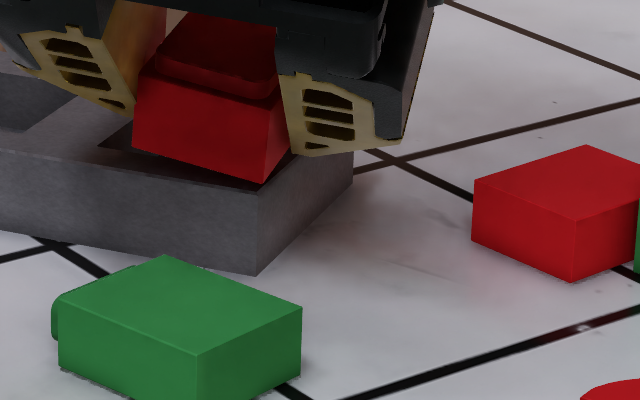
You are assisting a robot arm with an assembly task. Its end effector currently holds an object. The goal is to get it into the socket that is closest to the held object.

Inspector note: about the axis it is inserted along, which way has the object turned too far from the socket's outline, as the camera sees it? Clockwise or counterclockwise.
counterclockwise
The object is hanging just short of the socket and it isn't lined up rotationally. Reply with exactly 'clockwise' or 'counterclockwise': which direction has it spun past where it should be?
counterclockwise
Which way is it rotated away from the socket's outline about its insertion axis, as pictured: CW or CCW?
CCW
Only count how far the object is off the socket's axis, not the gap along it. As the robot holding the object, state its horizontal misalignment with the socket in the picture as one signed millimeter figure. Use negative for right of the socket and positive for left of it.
-5 mm
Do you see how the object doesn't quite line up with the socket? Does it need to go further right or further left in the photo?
It needs to go further left.
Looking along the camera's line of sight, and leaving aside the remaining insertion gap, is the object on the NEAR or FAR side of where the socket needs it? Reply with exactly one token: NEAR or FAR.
NEAR
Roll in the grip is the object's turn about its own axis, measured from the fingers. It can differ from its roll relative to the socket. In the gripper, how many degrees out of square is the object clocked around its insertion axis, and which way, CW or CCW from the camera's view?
8° CW
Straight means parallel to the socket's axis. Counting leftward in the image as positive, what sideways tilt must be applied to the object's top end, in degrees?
3°
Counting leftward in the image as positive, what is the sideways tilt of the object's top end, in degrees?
-3°
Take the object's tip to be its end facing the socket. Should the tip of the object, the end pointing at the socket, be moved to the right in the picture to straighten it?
Yes
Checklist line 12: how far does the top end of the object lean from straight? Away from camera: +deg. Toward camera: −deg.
-13°
